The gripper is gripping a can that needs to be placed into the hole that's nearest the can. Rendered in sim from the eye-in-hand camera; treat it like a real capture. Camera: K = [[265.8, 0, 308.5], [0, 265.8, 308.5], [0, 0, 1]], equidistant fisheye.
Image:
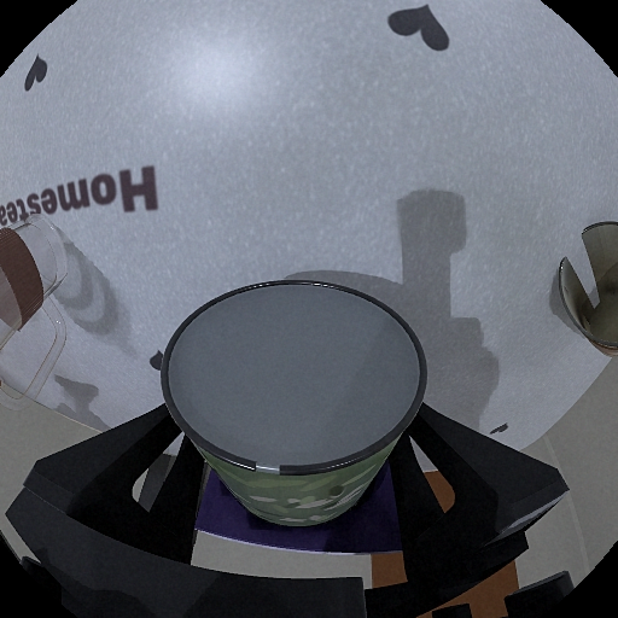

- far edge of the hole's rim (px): (317, 393)
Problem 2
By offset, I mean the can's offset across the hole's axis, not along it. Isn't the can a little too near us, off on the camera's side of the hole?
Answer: Yes
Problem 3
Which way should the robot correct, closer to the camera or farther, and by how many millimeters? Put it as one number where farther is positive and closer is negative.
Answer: +6.3 mm
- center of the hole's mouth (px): (317, 450)
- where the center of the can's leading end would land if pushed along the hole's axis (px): (297, 460)
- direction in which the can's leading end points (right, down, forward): [-0.02, 0.82, 0.57]
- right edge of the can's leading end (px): (372, 457)
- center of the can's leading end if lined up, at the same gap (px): (317, 447)
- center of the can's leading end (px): (297, 457)
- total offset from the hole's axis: 11.9 mm
